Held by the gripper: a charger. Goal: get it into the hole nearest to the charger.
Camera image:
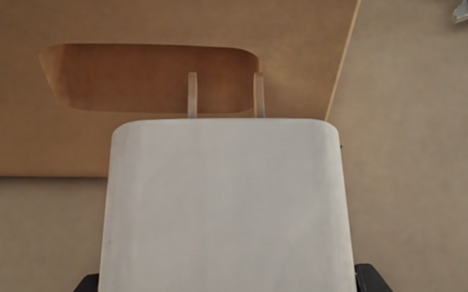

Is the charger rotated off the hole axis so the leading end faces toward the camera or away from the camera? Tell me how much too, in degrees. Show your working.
If it were straight, the charger would be seen about 58° from end-on
It's seen about 56° from end-on
Its rear end leans 58 - 56 = 2° toward the camera, so its leading end points away from the camera
=> Away, 2°
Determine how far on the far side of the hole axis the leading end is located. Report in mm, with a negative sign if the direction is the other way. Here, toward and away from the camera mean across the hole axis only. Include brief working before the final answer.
Leading end at (225, 76), hole at (155, 81)
Gap along the axis ≈ 1.3 mm
Pushed straight in, it lands at (225, 70)
Its miss has a component of 14.7 px toward the camera
Scale that way ≈ 2.65 px/mm
Offset = 14.7 / 2.65 = 5.5 mm
=> -5.5
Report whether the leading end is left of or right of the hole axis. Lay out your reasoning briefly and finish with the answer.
Leading end at (225, 76), hole at (155, 81)
Gap along the axis ≈ 1.3 mm
Pushed straight in, it lands at (225, 70)
Its miss has a component of 69.5 px right
Scale that way ≈ 5.05 px/mm
Offset = 69.5 / 5.05 = 13.8 mm
=> Right
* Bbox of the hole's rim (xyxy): [30, 41, 264, 114]
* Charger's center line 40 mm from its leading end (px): (228, 277)
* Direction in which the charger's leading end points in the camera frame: [-0.06, -0.85, 0.52]
